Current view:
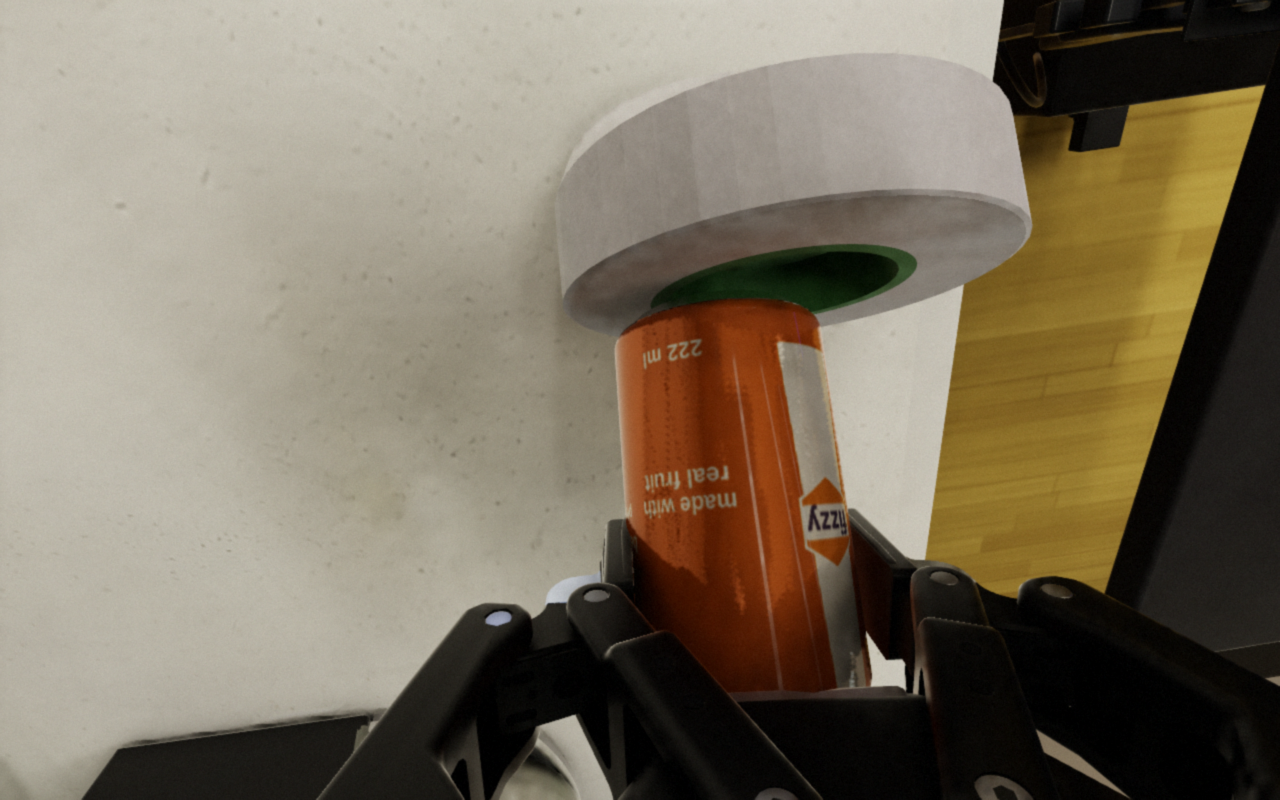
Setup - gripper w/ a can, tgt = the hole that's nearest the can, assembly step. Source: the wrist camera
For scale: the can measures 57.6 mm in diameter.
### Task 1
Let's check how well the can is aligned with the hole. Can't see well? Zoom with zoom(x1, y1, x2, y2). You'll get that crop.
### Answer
zoom(380, 60, 1120, 800)
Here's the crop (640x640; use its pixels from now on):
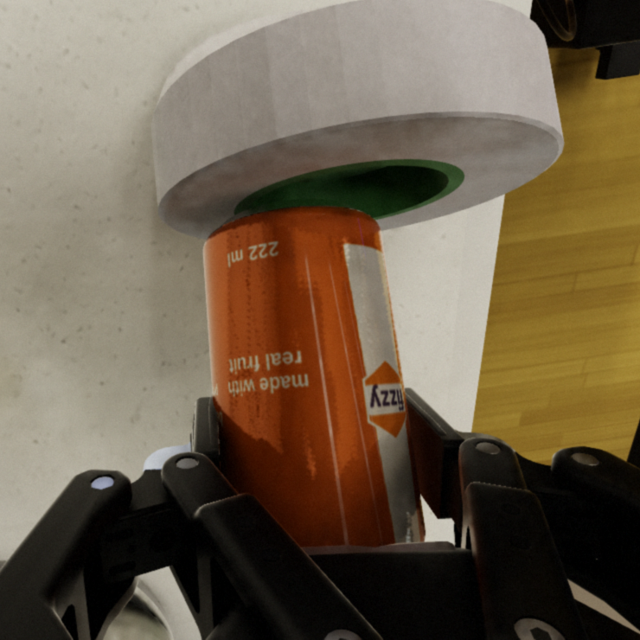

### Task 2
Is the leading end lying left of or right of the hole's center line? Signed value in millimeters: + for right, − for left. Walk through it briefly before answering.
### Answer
Leading end at (288,226), hole at (343,201)
Gap along the axis ≈ 5.5 mm
Pushed straight in, it lands at (286,210)
Its miss has a component of 57.7 px left
Scale that way ≈ 3.09 px/mm
Offset = 57.7 / 3.09 = 18.7 mm
=> -18.7

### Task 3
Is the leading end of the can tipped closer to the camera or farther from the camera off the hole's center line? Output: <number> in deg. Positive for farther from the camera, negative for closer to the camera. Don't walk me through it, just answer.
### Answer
6
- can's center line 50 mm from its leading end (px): (304,378)
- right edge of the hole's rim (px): (446,186)
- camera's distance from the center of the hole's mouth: 17.0 cm
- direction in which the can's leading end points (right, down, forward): [-0.07, -0.97, 0.21]
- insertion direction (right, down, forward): [-0.09, -0.99, 0.11]
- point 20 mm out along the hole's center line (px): (351,262)
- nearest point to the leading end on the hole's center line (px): (345,218)
